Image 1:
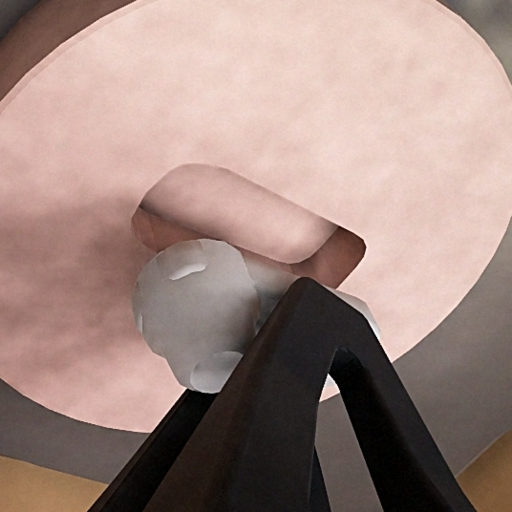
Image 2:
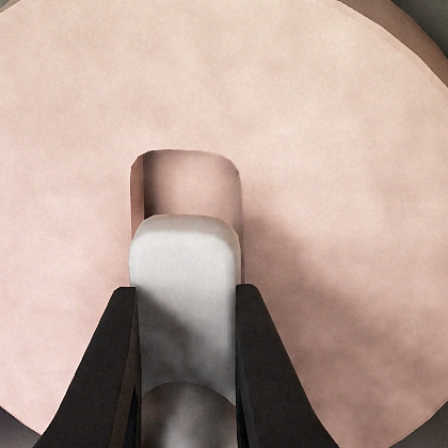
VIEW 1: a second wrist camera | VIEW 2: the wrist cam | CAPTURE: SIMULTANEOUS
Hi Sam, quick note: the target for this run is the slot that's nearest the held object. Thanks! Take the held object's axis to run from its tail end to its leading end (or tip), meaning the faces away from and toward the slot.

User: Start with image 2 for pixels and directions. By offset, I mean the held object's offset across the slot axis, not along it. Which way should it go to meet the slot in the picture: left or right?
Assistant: Left

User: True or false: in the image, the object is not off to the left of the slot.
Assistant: True

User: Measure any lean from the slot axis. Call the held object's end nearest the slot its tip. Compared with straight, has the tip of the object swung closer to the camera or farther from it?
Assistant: farther

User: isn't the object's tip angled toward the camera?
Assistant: no

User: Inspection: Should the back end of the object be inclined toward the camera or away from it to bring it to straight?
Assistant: The back end should be inclined 2° away from the camera.

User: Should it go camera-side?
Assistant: Yes.

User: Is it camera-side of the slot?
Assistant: No.

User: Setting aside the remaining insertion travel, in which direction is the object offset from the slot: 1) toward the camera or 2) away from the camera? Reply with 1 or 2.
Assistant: 2
